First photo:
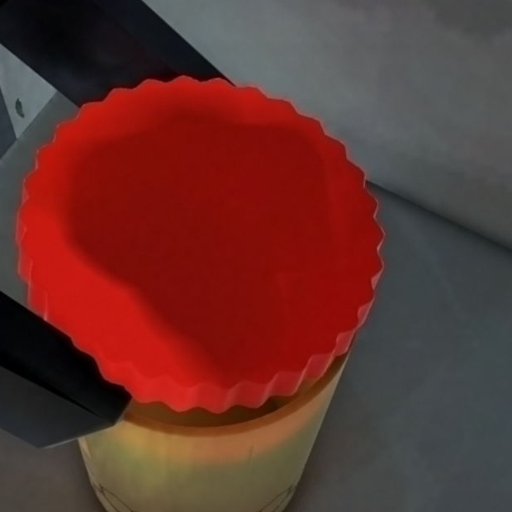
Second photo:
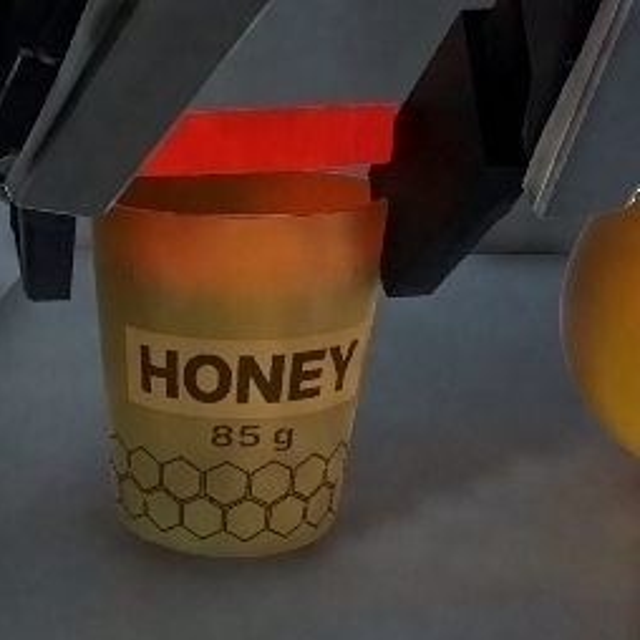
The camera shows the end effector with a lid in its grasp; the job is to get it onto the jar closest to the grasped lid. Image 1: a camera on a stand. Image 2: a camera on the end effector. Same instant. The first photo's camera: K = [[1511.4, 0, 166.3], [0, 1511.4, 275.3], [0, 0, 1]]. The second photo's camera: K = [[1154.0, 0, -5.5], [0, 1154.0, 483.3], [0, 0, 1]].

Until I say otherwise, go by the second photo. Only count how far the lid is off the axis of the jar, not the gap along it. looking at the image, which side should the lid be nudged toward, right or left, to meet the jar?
right
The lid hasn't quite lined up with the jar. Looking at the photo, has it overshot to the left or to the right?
It has overshot to the left.
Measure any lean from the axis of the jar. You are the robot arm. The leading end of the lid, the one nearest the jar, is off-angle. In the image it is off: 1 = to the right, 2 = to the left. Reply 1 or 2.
1
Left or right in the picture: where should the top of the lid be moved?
Right
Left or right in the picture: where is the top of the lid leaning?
Left
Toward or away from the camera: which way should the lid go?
Away from the camera
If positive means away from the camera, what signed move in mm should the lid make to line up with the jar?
+3 mm
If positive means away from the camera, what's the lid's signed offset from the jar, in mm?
-3 mm
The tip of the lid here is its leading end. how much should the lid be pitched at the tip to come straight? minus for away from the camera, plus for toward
-6°
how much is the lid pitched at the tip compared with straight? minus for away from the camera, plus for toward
+6°
